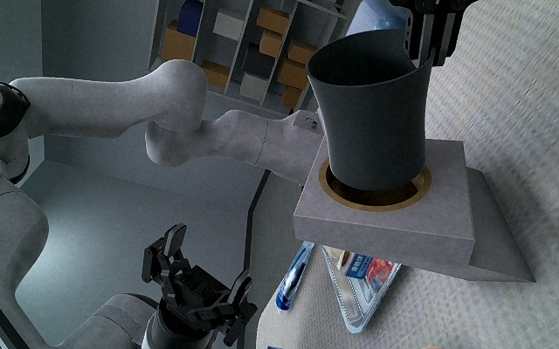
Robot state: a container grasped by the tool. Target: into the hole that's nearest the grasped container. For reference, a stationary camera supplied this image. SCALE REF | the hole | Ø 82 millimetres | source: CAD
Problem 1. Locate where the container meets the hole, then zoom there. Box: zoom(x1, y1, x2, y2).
zoom(230, 0, 480, 250)
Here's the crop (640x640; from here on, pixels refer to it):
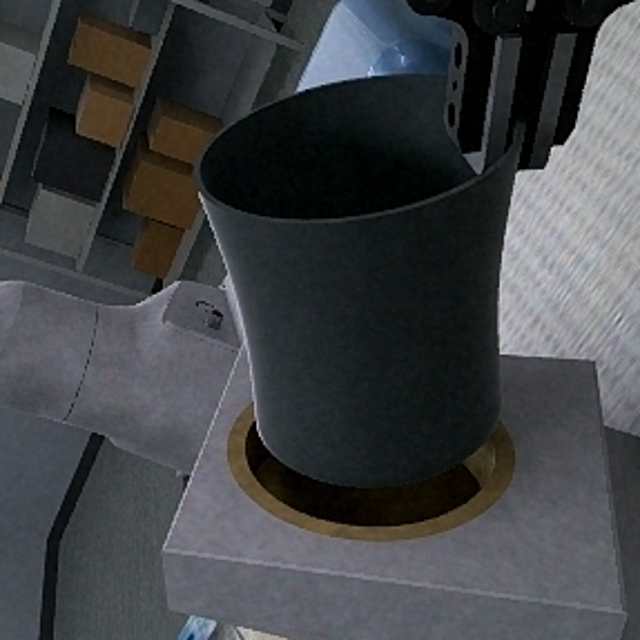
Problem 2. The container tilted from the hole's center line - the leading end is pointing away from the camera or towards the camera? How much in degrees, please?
4.2 degrees away
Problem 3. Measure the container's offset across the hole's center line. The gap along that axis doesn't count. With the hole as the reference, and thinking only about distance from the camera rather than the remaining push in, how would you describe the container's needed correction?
Closer to the camera
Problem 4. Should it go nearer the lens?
Yes
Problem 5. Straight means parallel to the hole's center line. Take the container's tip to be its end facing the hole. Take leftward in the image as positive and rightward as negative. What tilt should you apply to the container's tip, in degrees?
6.3°
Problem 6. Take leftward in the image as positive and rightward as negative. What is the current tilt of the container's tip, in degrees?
-6.3°
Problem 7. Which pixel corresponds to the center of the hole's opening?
[366, 444]
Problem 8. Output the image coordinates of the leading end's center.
[375, 408]
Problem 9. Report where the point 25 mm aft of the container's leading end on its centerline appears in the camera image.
[369, 349]
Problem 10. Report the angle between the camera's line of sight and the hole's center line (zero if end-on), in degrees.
52.2
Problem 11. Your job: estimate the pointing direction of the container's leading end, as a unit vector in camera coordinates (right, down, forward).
[0.23, 0.74, 0.63]
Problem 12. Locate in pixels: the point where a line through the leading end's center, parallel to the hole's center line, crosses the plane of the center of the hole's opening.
[374, 427]
